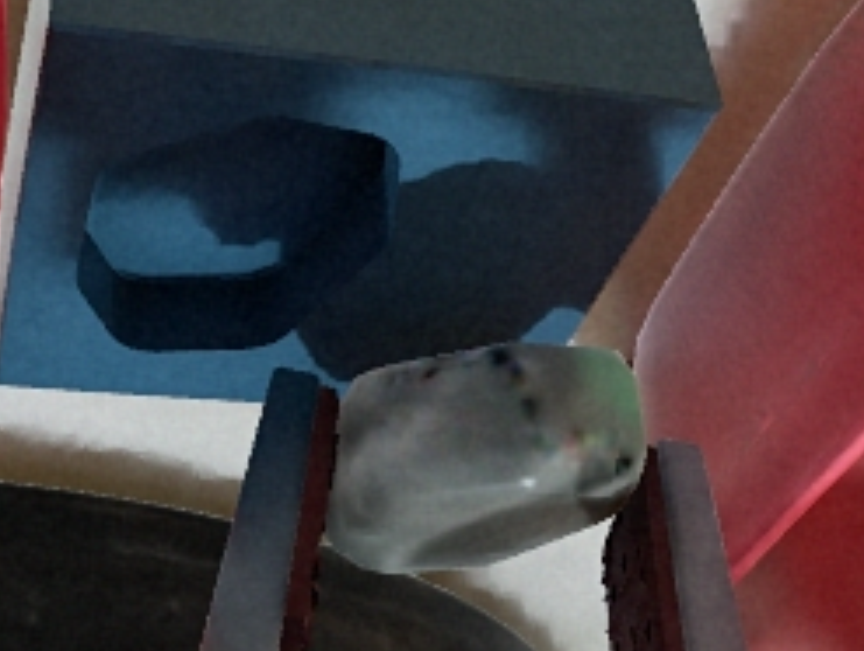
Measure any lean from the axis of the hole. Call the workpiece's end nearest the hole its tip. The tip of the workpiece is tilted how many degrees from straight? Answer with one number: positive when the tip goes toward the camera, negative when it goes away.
+12°

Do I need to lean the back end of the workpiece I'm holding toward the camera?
Yes.

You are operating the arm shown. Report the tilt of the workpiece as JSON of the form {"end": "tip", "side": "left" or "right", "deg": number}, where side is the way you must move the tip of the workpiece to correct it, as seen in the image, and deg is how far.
{"end": "tip", "side": "left", "deg": 2}

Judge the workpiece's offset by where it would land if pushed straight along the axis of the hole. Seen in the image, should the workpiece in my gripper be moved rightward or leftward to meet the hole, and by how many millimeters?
Leftward, 24.8 mm

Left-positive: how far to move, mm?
24.8 mm

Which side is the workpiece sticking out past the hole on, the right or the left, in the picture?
right

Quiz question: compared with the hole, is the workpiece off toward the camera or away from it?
Away from it

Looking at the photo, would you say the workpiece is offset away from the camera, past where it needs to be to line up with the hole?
Yes
